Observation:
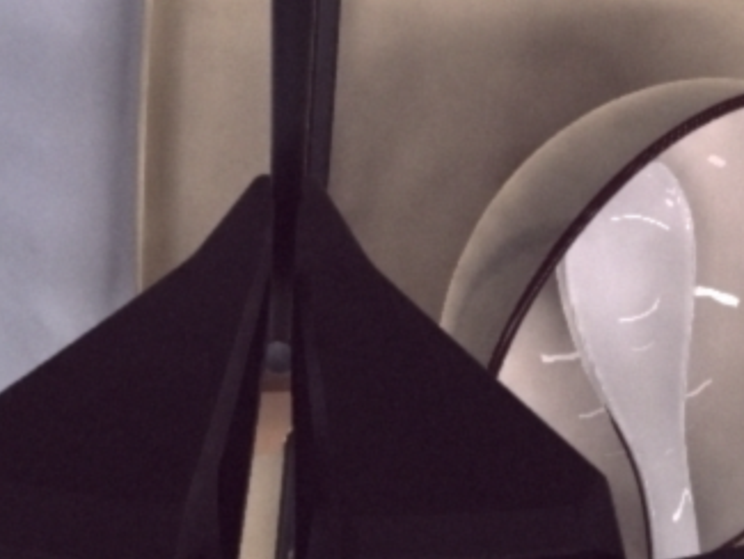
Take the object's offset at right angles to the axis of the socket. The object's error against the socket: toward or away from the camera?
Away
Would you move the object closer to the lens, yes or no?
Yes
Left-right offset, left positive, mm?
1 mm
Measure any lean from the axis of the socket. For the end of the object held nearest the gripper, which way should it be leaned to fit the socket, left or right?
right
